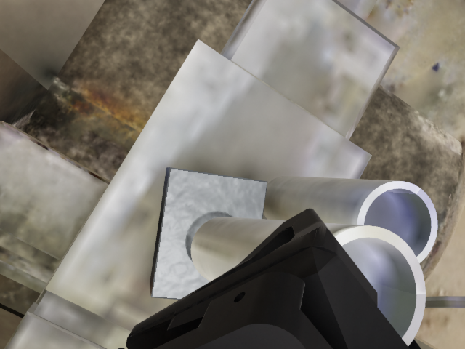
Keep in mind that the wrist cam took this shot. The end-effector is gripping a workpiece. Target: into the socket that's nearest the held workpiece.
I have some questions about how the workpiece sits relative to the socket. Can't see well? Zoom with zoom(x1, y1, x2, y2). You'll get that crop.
zoom(140, 200, 260, 320)
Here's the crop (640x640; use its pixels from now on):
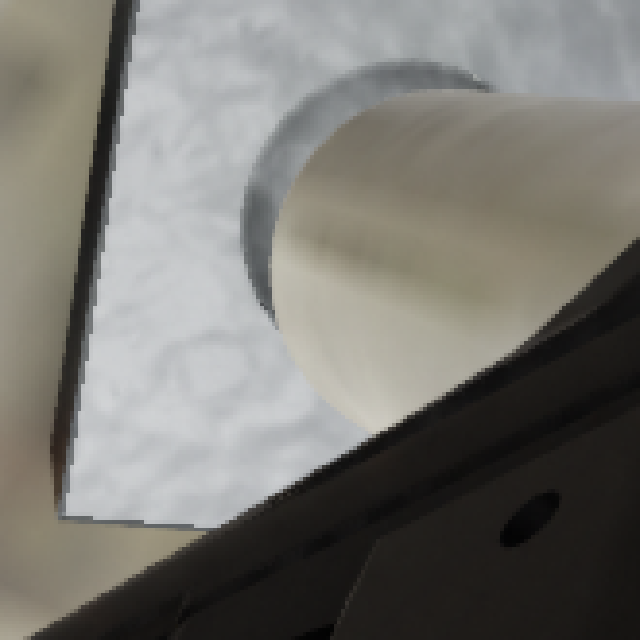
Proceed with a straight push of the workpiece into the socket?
No. Swing the workpiece's back end 5° left and 5° down in the image, pivoting on its leading end. Move the workpiece 0.7 mm up in the image. Then slide it straight in.
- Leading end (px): [441, 264]
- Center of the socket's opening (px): [403, 221]
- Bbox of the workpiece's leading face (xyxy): [269, 89, 605, 443]
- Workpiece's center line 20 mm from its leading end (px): [488, 279]
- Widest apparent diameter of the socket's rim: 329 px
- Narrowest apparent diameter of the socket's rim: 314 px
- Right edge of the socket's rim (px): [561, 216]
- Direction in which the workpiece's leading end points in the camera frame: [-0.31, 0.08, 0.95]
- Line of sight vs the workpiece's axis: 17°
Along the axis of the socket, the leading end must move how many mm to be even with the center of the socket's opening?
Unclear when looking along the axis: probably 0 to 33 mm. A side view would help.
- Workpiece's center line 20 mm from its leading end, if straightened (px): [473, 295]
